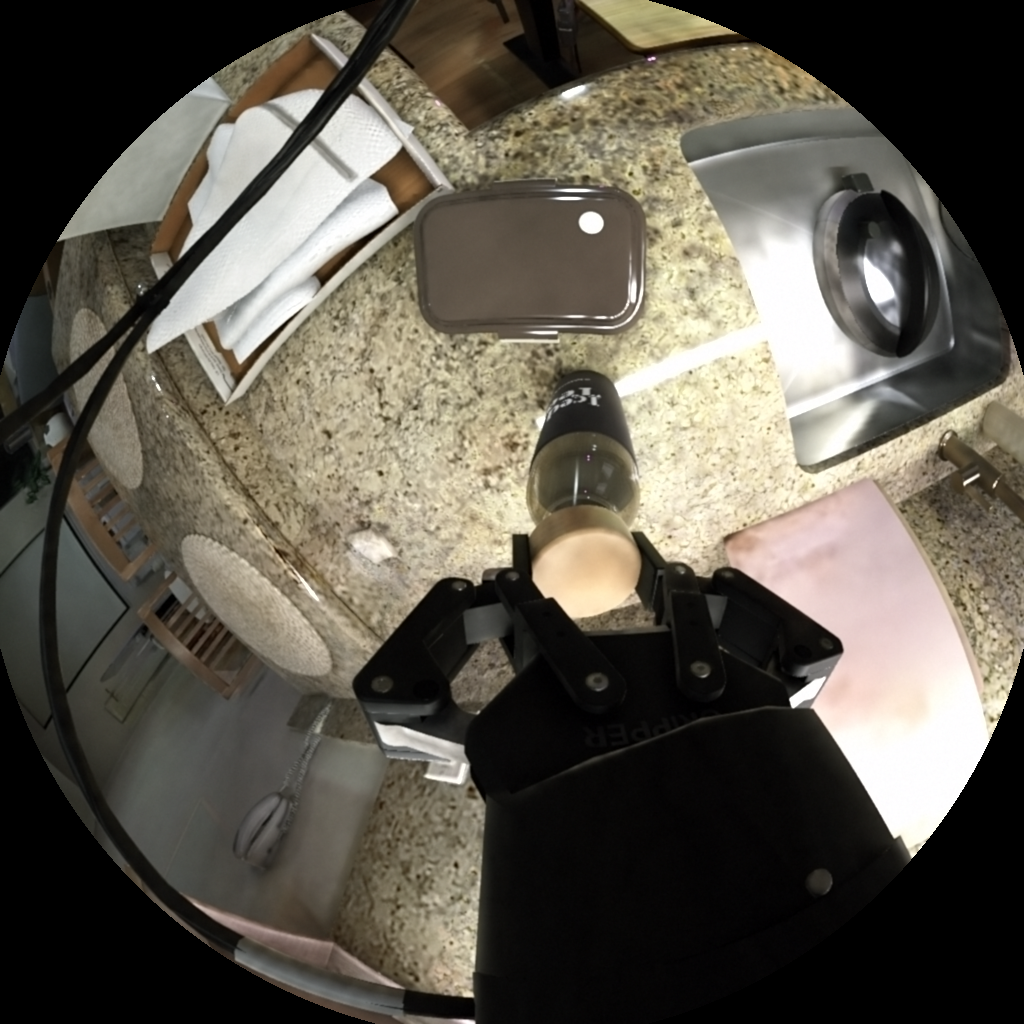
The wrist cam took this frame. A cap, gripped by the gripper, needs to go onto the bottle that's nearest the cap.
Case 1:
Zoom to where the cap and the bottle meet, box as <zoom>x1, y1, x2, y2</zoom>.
<zoom>470, 460, 650, 640</zoom>
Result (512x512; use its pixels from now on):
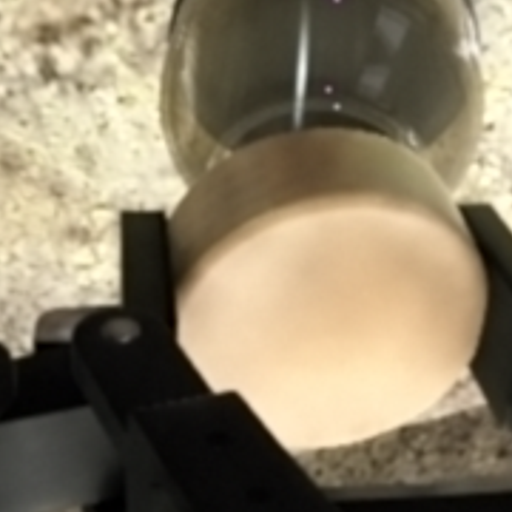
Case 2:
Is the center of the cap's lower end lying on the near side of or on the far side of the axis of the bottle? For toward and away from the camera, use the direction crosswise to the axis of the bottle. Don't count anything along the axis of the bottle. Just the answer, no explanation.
near side
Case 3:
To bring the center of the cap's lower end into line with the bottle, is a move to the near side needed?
no
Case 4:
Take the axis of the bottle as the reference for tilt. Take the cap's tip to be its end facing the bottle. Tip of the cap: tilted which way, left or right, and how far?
11° to the left
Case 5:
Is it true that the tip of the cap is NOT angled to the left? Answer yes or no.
no
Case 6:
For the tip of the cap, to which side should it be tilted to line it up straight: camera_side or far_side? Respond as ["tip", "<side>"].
["tip", "camera_side"]
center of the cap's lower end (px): (309, 254)
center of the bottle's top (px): (316, 196)
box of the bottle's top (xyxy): [204, 100, 430, 281]
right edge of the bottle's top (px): (430, 203)
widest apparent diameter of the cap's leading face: 302 px
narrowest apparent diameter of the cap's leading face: 238 px
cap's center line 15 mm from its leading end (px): (324, 312)
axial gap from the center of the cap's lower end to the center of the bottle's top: 19.2 mm
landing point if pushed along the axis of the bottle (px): (313, 185)
